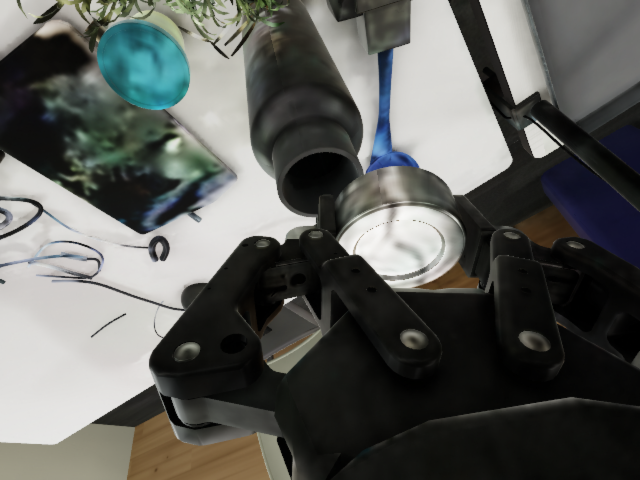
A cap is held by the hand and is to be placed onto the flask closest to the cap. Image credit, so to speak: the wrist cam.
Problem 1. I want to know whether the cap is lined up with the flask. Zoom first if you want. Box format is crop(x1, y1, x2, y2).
crop(210, 40, 510, 340)
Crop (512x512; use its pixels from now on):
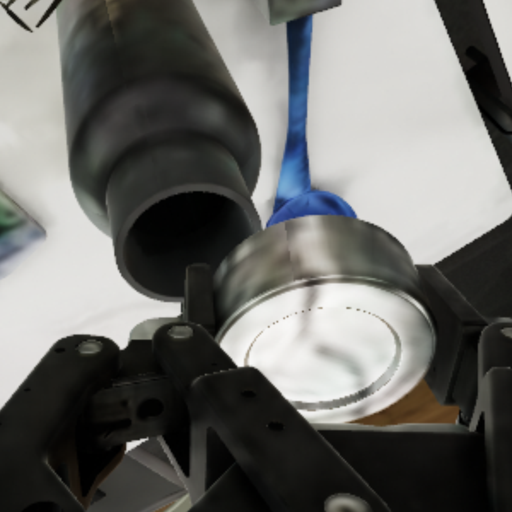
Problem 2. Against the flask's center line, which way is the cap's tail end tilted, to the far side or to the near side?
near side
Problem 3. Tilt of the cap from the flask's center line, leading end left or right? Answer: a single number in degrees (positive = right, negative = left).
10
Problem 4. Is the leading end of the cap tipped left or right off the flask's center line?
right
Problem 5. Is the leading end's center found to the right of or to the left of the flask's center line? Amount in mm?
right, 28 mm
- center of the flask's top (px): (189, 248)
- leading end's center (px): (309, 299)
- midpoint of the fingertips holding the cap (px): (303, 290)
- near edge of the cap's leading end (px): (288, 218)
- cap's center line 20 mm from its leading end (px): (320, 353)
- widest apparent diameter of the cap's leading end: 210 px
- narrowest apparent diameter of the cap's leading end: 150 px
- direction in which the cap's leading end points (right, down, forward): [0.01, -0.73, 0.69]
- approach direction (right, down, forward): [-0.18, -0.73, 0.66]
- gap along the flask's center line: 37 mm
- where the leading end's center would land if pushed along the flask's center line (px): (272, 220)
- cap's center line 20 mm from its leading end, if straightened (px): (334, 353)
